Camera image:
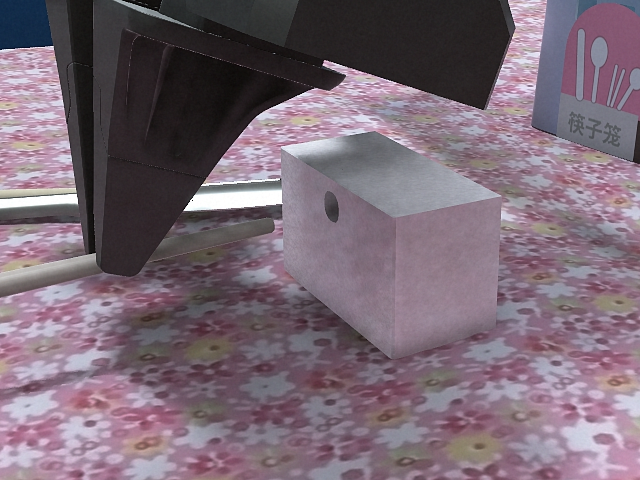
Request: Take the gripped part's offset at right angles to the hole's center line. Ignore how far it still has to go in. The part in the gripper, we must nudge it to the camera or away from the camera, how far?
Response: To the camera, 3.3 mm.
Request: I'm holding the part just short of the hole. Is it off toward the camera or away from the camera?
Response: It's off away from the camera.
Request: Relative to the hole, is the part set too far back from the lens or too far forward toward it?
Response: Too far back from the lens, 3.3 mm.
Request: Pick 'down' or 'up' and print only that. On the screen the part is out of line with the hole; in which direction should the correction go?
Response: up
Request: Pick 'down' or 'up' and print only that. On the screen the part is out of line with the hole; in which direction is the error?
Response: down
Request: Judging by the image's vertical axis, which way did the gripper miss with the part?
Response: Down
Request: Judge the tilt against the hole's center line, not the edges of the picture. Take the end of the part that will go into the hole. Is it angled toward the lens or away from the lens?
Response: Away from the lens
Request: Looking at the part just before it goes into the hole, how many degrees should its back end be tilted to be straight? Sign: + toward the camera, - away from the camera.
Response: -3°
